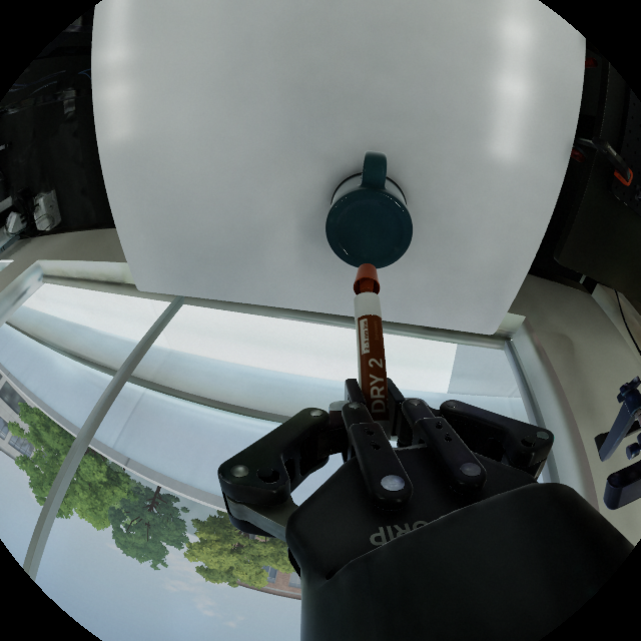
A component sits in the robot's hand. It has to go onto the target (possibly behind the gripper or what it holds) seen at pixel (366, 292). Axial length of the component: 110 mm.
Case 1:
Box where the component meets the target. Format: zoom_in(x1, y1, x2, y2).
zoom_in(310, 250, 420, 360)
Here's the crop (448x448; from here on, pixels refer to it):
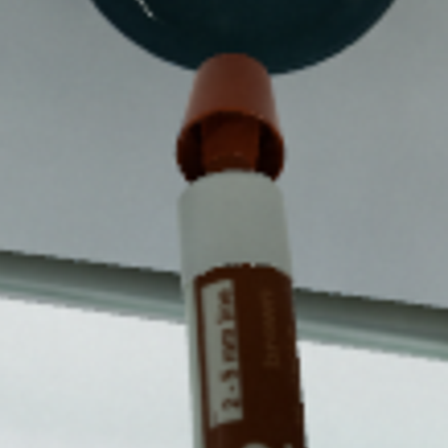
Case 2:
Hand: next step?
Swing the component's tail end 7° to the left and 22° nearer to the camera, pivoting on its leading end. Then guide it straight on.
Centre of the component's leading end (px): (229, 198)
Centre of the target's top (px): (229, 174)
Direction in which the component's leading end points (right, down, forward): [0.00, -0.89, 0.46]
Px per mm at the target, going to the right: 6.0
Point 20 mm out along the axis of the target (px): (226, 250)
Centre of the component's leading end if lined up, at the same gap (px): (229, 190)
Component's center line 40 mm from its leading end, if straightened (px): (222, 373)
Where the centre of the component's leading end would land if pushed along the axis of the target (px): (230, 181)
